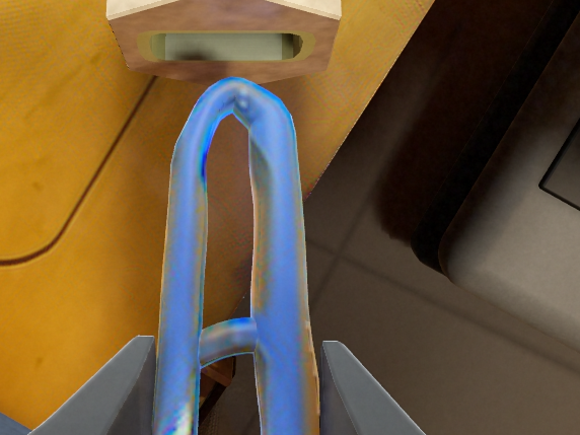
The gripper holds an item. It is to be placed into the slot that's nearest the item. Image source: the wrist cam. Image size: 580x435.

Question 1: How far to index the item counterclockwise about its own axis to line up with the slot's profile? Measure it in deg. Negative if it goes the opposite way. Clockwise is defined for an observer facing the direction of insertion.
1
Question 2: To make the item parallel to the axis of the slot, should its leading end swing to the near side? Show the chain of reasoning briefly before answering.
If it were straight, the item would be seen about 69° from end-on
It's seen about 65° from end-on
Its tail end leans 69 - 65 = 4° to the near side, so its leading end points to the far side
Answer: yes
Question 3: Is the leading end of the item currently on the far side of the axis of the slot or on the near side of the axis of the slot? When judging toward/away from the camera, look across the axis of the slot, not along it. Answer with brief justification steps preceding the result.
Leading end at [235, 82], slot at [226, 47]
Gap along the axis ≈ 8.1 mm
Pushed straight in, it lands at [235, 39]
Its miss has a component of 7.6 px to the near side
Scale that way ≈ 2.27 px/mm
Offset = 7.6 / 2.27 = 3.3 mm
Answer: near side
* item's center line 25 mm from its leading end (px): [233, 220]
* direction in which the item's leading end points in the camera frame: [0.00, -0.94, 0.33]
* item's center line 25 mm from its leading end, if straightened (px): [234, 222]
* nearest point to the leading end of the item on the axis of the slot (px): [225, 88]
